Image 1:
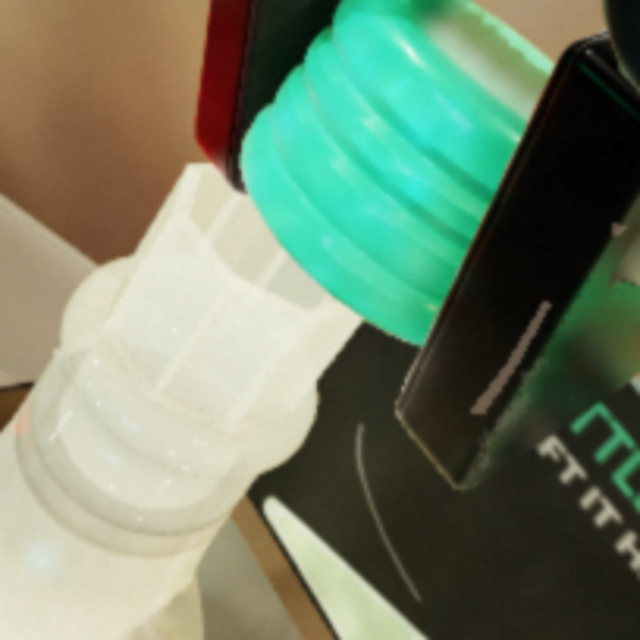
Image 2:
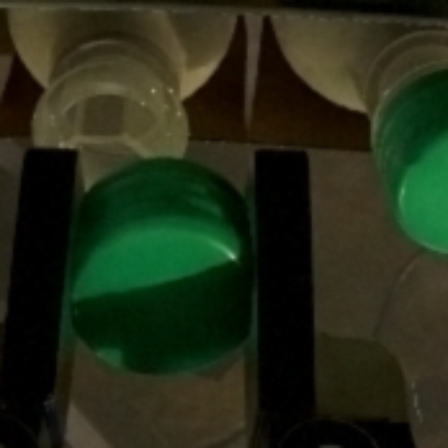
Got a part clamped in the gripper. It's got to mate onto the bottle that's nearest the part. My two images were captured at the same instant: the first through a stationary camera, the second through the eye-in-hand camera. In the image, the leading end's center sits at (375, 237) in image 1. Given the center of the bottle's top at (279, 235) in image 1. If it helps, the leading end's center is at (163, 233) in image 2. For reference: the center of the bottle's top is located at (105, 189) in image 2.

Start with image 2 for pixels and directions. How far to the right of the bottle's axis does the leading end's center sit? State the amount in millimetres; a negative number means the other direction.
8.7
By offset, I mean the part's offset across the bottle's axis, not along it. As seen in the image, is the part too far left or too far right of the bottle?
Too far right
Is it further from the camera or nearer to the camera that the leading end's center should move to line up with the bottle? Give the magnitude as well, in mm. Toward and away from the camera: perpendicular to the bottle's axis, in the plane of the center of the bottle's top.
1.3 mm nearer
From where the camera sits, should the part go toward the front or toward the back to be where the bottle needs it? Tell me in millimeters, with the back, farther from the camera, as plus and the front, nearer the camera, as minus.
-1.3 mm
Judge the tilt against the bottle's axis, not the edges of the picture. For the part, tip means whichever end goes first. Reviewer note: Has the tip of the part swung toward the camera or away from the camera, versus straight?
The tip has swung 5° away from the camera.
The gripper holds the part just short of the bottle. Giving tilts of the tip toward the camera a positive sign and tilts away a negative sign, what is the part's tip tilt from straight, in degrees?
-5°
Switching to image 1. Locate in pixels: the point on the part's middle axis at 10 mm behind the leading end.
(451, 143)
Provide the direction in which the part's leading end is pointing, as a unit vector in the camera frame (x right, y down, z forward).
[-0.58, 0.74, 0.34]
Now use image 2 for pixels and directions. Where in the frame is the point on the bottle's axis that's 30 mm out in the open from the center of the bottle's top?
(93, 325)
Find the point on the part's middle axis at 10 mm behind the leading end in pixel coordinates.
(163, 272)
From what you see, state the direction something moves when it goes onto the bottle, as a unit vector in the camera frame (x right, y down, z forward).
[-0.01, -0.55, 0.84]
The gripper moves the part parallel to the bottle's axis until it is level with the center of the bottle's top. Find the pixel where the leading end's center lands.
(163, 199)
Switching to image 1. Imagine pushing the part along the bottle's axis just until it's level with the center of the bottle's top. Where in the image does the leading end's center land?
(320, 311)
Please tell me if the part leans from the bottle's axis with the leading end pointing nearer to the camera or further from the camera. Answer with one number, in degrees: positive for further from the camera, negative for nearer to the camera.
-5
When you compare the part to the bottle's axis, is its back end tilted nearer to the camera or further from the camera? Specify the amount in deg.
5° further
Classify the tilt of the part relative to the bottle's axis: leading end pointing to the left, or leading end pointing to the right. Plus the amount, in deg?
3° left
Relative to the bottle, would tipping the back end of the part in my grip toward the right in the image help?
No
